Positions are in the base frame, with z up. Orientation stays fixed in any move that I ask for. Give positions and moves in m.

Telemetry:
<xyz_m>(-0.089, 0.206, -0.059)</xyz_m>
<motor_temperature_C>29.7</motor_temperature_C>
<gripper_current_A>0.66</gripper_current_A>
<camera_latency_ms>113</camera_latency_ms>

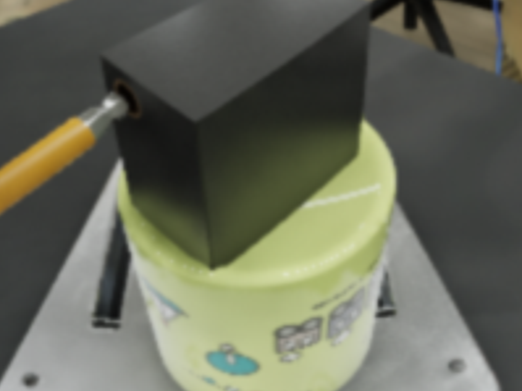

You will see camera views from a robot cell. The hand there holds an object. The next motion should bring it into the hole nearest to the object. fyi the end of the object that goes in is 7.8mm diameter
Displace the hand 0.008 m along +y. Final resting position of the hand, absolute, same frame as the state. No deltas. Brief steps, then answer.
Now at (-0.089, 0.206, -0.059)
Move by (0.000, 0.008, 0.000)
x: -0.089 + 0.000 = -0.089
y: 0.206 + 0.008 = 0.214
z: -0.059 + 0.000 = -0.059
Answer: (-0.089, 0.214, -0.059)
